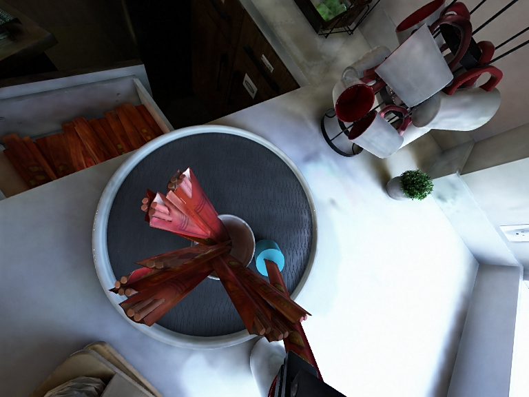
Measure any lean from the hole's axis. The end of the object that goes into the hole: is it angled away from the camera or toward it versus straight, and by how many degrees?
Away from the camera, 5°
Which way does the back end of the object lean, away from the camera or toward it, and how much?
Toward the camera, 5 degrees.
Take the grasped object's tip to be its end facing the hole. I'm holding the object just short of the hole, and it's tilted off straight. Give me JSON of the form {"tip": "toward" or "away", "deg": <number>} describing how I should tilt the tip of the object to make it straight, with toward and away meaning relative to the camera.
{"tip": "toward", "deg": 5}
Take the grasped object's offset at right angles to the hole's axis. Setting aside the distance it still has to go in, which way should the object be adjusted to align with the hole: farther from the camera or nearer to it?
Farther
